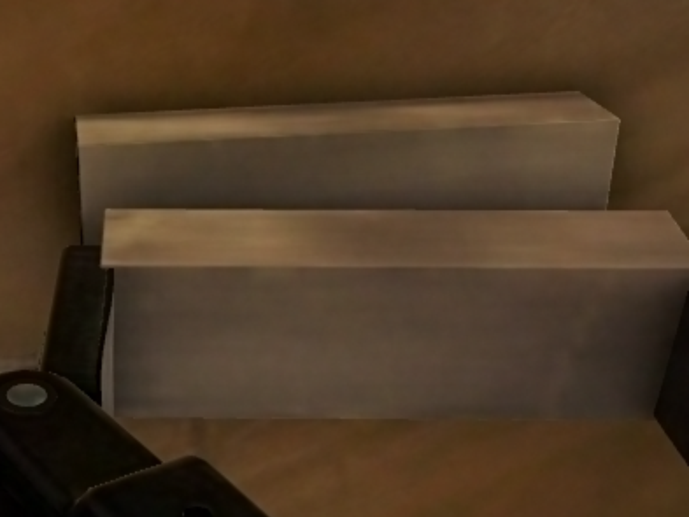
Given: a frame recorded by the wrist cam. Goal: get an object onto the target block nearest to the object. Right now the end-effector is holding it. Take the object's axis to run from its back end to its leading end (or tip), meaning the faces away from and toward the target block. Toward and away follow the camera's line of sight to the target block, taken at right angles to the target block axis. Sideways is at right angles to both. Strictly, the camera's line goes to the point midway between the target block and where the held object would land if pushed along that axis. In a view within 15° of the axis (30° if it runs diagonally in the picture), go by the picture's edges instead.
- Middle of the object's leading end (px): [374, 285]
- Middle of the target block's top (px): [347, 215]
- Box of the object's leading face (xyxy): [103, 208, 668, 357]
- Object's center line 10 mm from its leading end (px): [386, 326]
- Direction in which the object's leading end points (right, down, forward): [0.02, -0.56, 0.83]
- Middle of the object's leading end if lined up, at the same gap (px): [357, 232]
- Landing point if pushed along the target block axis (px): [363, 267]

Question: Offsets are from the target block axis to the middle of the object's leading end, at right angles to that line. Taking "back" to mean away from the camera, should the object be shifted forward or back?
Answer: forward

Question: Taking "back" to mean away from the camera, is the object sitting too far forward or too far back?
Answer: too far back

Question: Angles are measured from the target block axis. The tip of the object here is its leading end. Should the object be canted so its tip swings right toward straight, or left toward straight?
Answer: Left

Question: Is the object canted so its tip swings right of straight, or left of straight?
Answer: Right

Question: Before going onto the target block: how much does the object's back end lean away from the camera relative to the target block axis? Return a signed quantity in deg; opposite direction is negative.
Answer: 5

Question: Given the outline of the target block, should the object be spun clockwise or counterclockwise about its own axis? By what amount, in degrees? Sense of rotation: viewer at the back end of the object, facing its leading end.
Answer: 1° counterclockwise
